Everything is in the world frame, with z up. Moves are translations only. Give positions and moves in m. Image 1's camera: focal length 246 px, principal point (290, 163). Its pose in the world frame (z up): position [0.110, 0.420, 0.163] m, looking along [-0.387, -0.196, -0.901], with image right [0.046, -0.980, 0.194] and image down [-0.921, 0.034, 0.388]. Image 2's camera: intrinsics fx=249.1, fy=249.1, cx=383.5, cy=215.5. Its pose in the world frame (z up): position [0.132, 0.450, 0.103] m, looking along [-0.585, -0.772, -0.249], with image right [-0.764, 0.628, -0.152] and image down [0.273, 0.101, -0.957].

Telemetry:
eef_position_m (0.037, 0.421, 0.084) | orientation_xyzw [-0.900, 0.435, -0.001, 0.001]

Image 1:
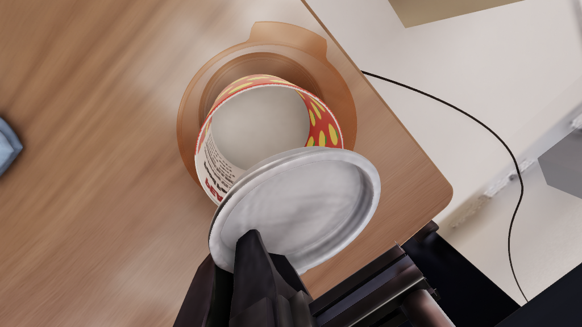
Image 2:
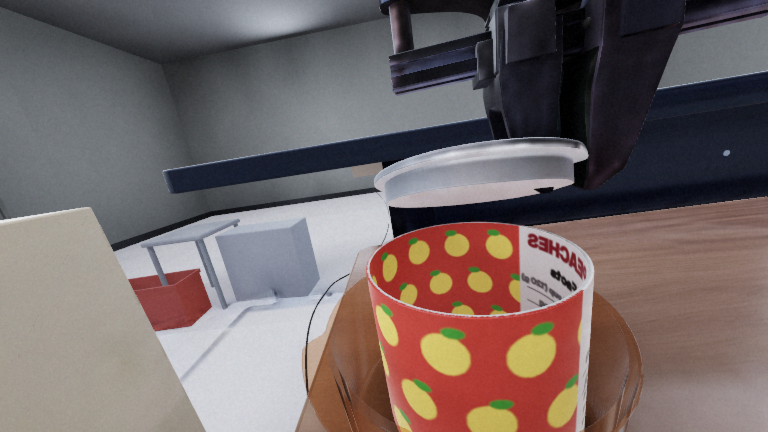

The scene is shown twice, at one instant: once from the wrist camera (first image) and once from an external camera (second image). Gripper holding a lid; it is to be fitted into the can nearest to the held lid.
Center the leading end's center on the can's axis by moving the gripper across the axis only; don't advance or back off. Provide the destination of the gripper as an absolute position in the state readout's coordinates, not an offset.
(0.052, 0.427, 0.084)
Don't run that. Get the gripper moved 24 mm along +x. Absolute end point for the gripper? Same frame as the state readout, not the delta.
(0.061, 0.421, 0.084)
